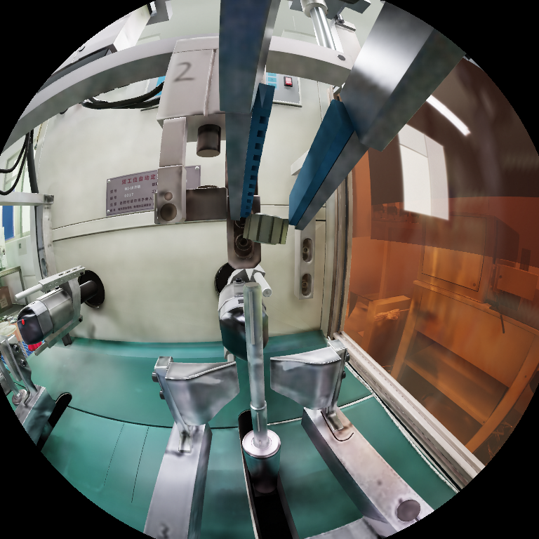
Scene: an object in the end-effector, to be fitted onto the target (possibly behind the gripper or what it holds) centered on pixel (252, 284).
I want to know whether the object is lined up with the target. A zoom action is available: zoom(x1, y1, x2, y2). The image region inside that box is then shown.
zoom(200, 180, 320, 300)
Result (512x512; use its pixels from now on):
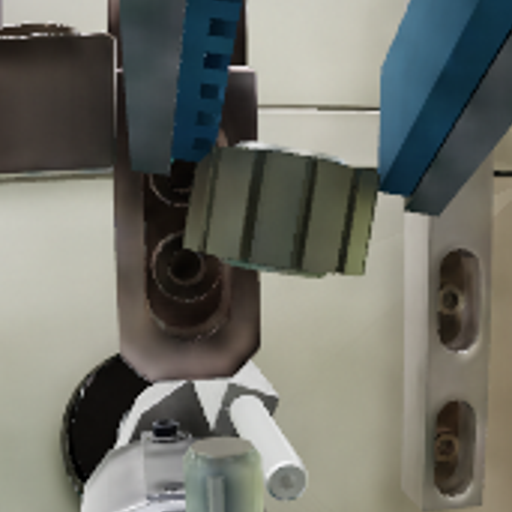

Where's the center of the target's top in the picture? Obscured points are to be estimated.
[222, 445]

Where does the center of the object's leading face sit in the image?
[272, 268]

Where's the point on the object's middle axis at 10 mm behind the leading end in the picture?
[288, 165]

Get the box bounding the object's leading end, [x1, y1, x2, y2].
[181, 253, 362, 285]

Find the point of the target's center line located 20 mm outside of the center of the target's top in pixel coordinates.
[216, 228]

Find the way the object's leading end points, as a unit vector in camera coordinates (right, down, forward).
[-0.16, 0.97, 0.20]

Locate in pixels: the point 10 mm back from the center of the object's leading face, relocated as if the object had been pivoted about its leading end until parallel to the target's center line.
[270, 163]

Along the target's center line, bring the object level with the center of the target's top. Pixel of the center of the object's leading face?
[274, 428]

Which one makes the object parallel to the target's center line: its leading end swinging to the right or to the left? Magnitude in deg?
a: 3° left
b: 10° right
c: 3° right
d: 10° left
b

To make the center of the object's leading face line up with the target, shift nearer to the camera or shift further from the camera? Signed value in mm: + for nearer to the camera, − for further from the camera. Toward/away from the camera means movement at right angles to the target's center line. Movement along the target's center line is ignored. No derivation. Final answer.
5

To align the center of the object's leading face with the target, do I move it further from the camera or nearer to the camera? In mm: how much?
nearer, 5 mm

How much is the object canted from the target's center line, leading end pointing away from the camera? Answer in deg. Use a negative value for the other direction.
0
